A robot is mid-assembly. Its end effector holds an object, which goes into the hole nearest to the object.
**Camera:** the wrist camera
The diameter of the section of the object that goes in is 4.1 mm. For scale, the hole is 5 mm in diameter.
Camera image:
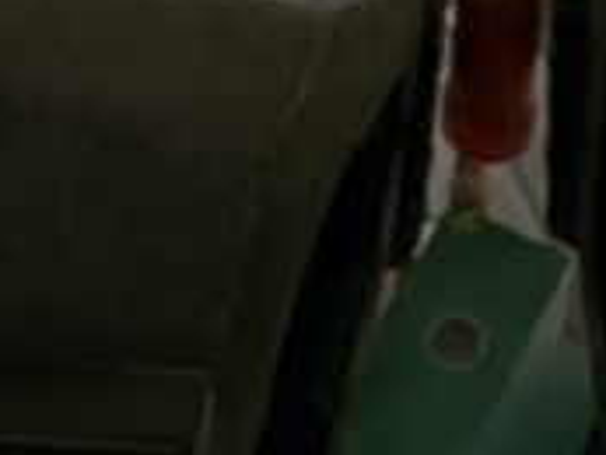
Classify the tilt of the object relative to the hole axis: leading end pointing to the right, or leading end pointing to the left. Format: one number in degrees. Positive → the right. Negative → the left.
0
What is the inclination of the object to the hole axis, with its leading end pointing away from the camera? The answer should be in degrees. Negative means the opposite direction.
+3
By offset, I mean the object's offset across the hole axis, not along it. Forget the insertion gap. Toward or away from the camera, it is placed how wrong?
Too far away from the camera
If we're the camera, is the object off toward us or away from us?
away from us
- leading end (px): (466, 224)
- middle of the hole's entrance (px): (455, 340)
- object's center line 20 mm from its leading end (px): (475, 116)
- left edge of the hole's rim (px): (429, 338)
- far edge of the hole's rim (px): (457, 316)
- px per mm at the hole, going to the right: 10.4
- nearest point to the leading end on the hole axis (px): (457, 317)
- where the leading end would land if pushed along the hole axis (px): (464, 248)
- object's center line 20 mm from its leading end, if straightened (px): (475, 106)
